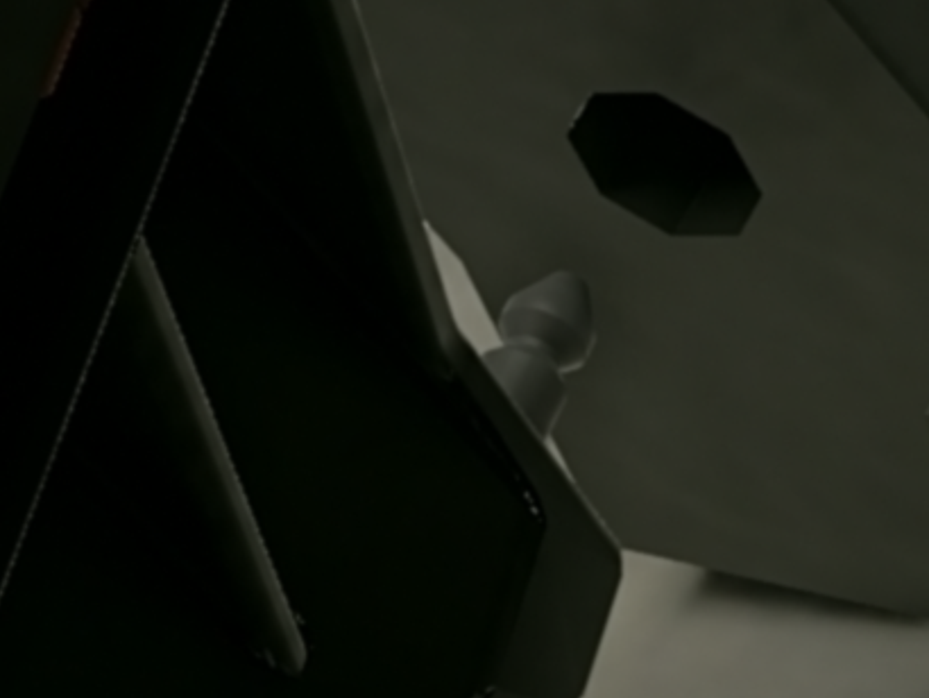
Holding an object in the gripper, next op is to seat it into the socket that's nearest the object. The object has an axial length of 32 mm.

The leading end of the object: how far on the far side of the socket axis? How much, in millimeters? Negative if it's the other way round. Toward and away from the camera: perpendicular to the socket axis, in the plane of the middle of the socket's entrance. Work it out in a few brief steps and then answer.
Leading end at (572, 280), socket at (664, 164)
Gap along the axis ≈ 8.9 mm
Pushed straight in, it lands at (631, 182)
Its miss has a component of 31.6 px further from the camera
Scale that way ≈ 9.2 px/mm
Offset = 31.6 / 9.2 = 3.4 mm
=> 3.4
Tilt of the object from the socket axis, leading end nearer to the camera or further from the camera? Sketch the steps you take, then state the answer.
Leading end at (572, 280)
10 mm back along its center line: (511, 401)
If it were straight, that would be at (503, 394)
The difference has a component of 2.9 px further from the camera
At about 8.96 px/mm, that's 2.9 / 8.96 = 0.3 mm
Its back end leans asin(0.3 / 10) = 2° that way, so its leading end points nearer to the camera
=> Nearer
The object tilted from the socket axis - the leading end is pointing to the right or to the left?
Left
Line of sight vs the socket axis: 54 deg
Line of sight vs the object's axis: 57 deg
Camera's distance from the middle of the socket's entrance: 57.6 cm
